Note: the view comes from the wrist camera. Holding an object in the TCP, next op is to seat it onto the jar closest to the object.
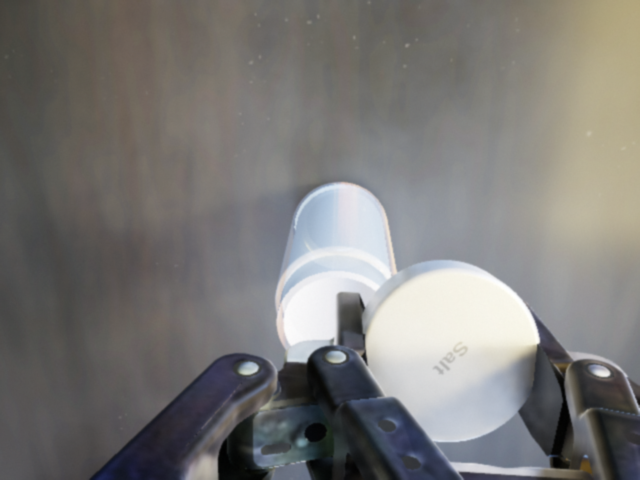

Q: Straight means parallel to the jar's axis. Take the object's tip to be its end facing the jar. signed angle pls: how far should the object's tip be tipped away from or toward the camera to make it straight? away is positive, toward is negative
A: -16°
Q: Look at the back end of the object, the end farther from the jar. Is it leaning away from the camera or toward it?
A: Toward it
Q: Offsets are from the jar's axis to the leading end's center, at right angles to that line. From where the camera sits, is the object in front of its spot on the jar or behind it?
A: in front
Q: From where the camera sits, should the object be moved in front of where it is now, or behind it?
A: behind
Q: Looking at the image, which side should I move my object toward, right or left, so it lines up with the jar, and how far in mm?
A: Left, 29.1 mm
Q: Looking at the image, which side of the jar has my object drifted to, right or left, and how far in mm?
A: Right, 29.1 mm
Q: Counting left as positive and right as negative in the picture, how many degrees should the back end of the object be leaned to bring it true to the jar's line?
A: 4°
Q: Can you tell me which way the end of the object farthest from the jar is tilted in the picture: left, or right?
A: Right
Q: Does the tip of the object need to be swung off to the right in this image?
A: Yes.
